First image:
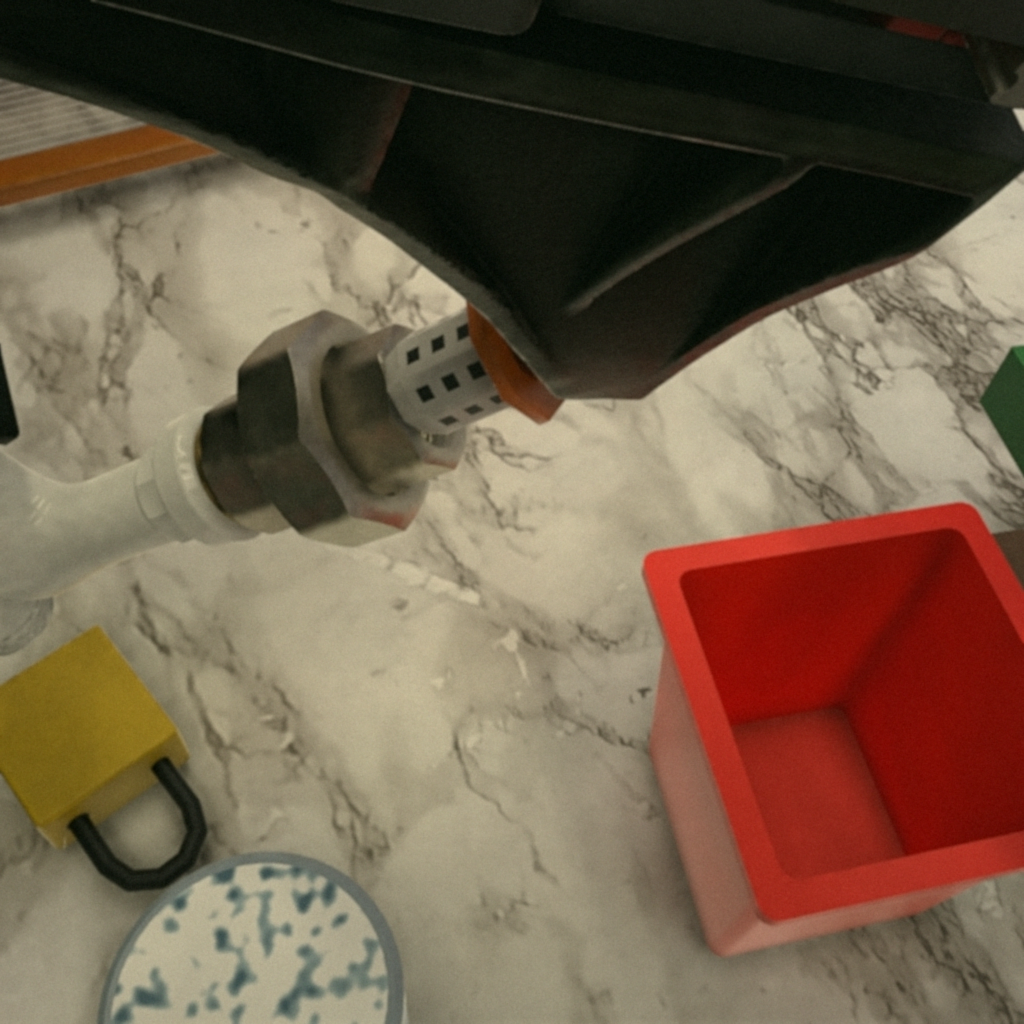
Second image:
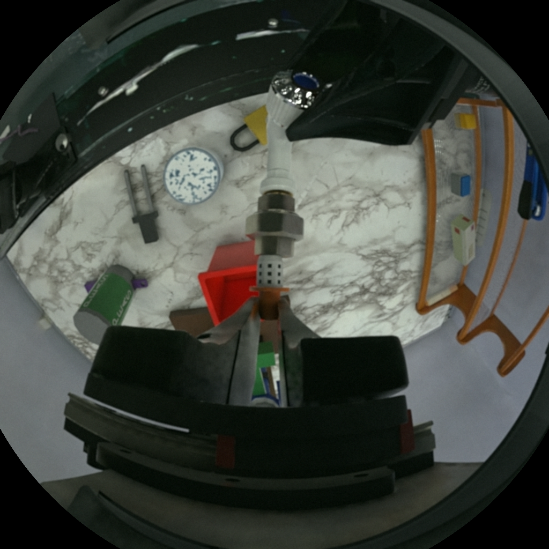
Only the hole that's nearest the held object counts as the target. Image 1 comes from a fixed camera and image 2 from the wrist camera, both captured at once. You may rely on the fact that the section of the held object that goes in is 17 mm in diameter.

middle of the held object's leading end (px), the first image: (411, 391)
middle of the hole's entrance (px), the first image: (429, 395)
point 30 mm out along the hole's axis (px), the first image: (581, 337)
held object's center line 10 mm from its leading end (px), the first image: (458, 369)
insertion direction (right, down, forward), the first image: [-0.86, 0.28, 0.42]
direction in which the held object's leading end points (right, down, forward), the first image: [-0.83, 0.31, 0.46]
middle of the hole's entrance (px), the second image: (274, 256)
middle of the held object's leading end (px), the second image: (270, 256)
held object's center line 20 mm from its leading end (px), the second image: (269, 286)
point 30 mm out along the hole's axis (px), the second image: (272, 299)
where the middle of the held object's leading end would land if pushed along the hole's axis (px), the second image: (270, 255)
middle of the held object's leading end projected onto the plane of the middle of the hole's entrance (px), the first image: (408, 392)
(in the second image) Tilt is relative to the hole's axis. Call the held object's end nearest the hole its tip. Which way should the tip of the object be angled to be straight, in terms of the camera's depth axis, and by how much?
Toward the camera, 3°
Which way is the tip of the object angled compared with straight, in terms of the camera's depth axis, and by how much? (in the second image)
Away from the camera, 3°
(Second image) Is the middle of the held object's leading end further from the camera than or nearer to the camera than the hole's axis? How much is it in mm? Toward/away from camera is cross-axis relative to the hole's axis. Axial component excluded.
6.7 mm nearer
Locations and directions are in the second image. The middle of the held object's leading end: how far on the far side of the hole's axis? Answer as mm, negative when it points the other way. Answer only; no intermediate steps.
-6.7
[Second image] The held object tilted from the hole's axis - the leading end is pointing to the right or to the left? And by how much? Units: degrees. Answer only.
1 degree left
